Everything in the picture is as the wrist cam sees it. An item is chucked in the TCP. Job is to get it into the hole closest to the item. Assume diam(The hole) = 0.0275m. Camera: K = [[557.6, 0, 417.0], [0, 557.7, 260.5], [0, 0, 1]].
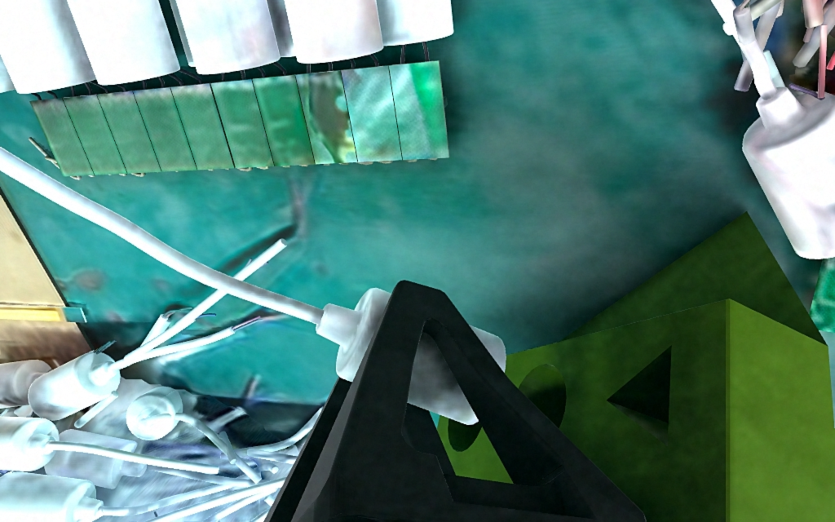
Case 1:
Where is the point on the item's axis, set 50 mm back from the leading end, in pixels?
[322, 318]

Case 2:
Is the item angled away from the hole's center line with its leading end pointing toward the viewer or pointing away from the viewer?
toward

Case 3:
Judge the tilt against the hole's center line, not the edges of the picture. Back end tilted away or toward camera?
away

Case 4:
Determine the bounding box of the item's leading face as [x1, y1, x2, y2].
[458, 336, 506, 425]

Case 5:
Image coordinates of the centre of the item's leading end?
[481, 379]

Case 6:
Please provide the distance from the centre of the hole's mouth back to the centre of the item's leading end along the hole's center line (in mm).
22.9 mm

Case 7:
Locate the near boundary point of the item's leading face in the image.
[501, 386]

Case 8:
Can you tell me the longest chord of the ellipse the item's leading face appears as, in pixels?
94 px

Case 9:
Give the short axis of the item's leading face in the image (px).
39 px

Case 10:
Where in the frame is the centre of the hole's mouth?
[536, 407]

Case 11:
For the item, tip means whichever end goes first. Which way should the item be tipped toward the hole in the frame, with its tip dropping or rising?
rising

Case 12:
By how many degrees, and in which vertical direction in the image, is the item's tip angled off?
2° down

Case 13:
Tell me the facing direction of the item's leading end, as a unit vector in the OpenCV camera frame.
[0.89, 0.39, 0.25]

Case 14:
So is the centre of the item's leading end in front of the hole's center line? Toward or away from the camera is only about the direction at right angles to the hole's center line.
yes

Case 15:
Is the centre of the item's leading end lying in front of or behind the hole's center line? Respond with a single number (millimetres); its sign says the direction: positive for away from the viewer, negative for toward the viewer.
-3.2

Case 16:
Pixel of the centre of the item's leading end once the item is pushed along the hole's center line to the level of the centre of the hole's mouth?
[544, 401]
